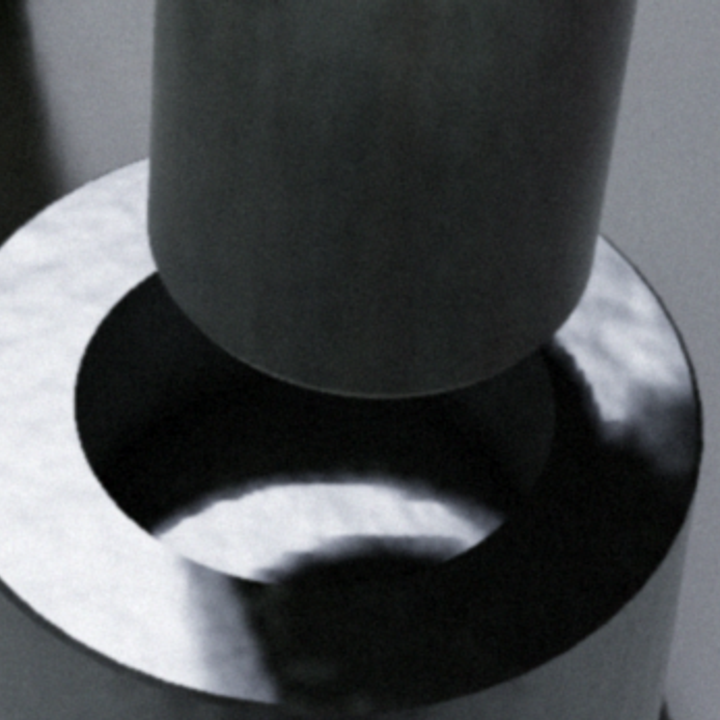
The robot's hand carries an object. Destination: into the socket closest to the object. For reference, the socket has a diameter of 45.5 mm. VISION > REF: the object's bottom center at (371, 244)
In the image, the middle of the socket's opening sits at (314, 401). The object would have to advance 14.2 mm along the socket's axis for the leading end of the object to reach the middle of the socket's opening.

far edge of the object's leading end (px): (379, 91)
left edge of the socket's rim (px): (74, 388)
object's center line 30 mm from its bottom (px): (392, 7)
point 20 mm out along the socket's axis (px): (321, 254)
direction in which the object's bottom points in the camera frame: [-0.06, 0.62, 0.78]
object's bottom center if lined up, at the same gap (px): (319, 298)
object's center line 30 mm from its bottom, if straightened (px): (386, 4)
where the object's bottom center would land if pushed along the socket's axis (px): (365, 347)
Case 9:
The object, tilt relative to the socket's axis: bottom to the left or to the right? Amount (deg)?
left, 1°
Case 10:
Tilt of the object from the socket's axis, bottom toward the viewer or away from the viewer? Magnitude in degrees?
away, 1°
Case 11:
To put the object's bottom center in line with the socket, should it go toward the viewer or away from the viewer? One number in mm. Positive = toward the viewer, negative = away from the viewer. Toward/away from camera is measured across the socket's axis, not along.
7.3
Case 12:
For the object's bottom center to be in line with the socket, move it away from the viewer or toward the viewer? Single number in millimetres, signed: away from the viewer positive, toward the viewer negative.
-7.3
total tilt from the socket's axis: 1°
